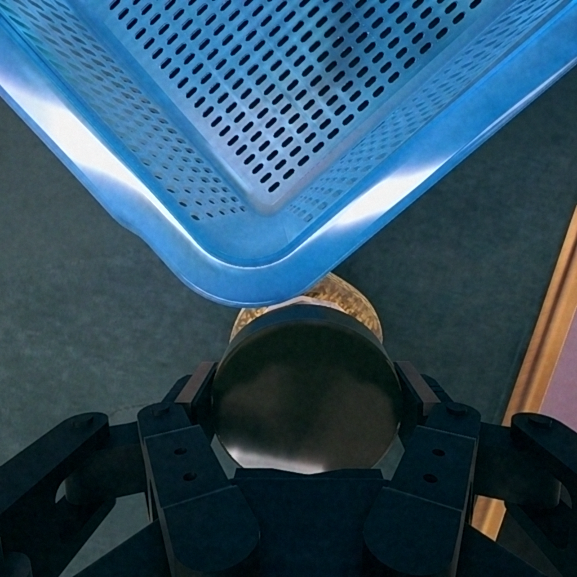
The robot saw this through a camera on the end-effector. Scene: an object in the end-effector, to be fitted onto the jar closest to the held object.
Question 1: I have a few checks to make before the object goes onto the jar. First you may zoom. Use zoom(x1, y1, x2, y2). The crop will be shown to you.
zoom(140, 190, 450, 500)
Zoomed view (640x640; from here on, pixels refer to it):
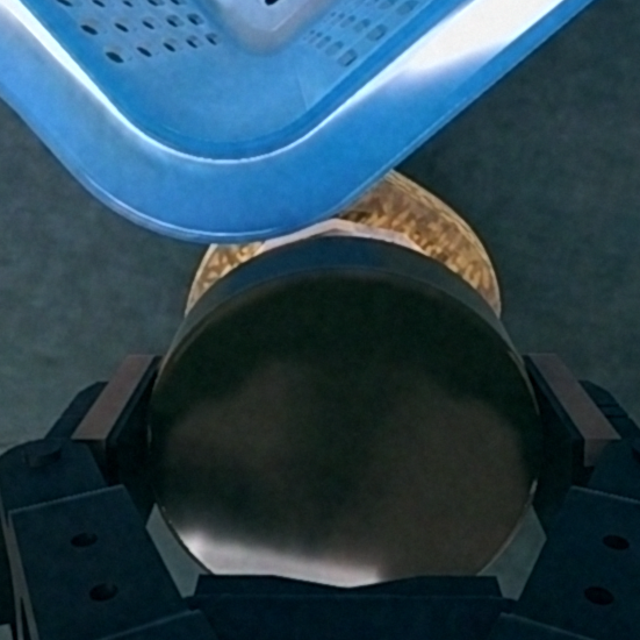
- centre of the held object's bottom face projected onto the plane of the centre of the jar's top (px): (340, 374)
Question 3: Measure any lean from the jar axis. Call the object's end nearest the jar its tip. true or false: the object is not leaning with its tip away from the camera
true
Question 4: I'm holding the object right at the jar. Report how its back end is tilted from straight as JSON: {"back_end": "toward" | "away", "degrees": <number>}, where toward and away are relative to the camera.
{"back_end": "away", "degrees": 9}
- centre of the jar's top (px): (341, 371)
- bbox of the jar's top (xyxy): [201, 231, 484, 506]
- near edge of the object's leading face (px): (337, 233)
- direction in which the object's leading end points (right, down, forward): [0.03, -0.28, 0.96]
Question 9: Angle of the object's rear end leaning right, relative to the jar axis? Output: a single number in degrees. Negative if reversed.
0
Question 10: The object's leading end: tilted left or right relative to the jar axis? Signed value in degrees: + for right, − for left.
0
